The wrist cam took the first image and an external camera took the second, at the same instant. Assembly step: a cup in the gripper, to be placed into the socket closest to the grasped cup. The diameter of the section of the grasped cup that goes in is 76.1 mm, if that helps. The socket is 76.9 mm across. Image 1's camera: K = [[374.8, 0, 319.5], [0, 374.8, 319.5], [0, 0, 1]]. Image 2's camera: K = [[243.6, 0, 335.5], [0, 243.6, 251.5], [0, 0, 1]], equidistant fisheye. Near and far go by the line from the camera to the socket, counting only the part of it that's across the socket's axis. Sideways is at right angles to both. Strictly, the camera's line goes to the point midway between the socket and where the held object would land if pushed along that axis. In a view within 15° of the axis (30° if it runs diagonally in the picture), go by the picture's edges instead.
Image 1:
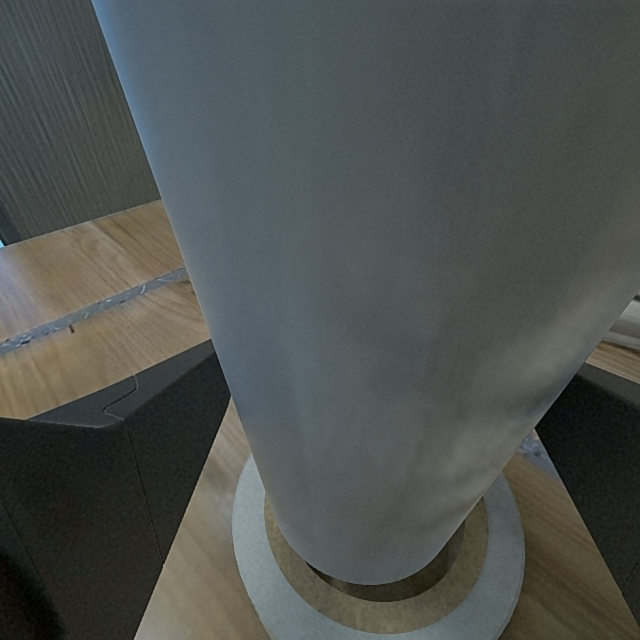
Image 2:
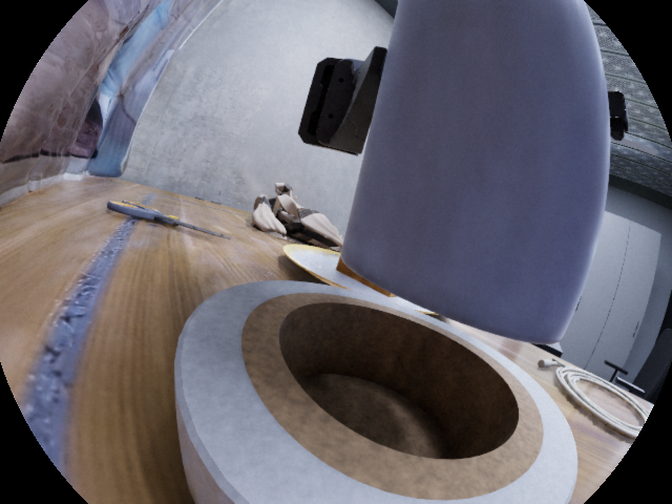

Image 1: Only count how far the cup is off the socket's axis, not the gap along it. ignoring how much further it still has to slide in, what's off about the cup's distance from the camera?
it's too close

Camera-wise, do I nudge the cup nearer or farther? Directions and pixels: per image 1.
farther

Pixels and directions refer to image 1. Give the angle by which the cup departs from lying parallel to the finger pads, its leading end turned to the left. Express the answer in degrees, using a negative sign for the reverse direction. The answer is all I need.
-0.1

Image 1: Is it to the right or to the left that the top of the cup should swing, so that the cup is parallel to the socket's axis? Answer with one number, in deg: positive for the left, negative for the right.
1.4

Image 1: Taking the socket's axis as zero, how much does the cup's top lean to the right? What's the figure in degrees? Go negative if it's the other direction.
1.4
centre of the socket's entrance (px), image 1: (372, 495)
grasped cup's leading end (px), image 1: (360, 478)
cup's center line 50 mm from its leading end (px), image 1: (370, 396)
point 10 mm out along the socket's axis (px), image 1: (374, 483)
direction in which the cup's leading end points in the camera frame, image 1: [0.01, 0.78, 0.63]
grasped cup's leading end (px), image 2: (452, 293)
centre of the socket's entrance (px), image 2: (408, 357)
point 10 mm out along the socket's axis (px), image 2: (422, 328)
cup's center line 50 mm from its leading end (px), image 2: (491, 141)
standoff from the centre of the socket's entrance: 21.9 mm
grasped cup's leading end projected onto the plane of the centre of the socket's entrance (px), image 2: (424, 355)
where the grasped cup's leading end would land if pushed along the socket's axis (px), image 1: (358, 504)

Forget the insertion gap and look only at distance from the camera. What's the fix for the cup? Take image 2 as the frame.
Move it toward the camera.

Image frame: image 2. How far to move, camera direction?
6.3 mm toward the camera.
